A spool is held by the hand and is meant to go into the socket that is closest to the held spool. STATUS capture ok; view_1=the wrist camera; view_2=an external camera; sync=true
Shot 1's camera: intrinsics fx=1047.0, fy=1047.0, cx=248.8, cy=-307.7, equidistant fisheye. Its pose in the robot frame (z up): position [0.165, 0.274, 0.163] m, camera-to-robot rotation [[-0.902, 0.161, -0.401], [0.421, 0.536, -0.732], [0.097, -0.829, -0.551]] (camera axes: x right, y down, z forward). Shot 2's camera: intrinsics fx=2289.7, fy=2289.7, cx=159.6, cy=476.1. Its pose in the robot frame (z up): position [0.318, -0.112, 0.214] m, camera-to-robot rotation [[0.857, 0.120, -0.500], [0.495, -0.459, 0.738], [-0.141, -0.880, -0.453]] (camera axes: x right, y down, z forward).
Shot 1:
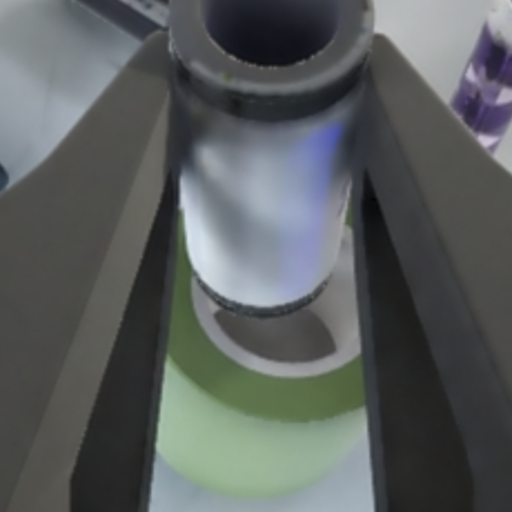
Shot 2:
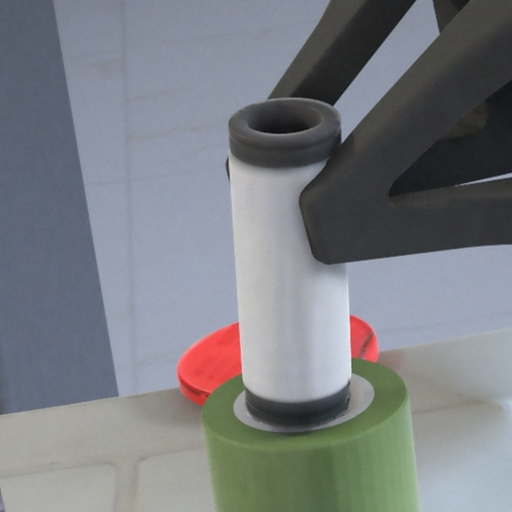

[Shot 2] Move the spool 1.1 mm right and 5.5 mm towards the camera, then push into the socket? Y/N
No. That move goes the wrong way. Swing the spool's tail end 4° left and 4° away from the camera, pivoting on its leading end. Shift the spool 1.1 mm right and 5.5 mm away from the camera. Then slide it straight in.
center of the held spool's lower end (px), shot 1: (263, 256)
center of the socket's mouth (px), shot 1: (289, 289)
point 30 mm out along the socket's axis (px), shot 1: (323, 186)
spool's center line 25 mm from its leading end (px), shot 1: (266, 171)
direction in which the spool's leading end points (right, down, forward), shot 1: [0.00, 0.82, 0.57]
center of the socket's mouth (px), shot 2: (303, 399)
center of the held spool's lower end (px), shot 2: (298, 403)
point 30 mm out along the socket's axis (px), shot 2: (285, 253)
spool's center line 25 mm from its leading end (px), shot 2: (292, 283)
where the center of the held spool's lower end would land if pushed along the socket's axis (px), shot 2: (299, 413)
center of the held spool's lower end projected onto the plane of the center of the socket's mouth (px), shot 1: (261, 262)
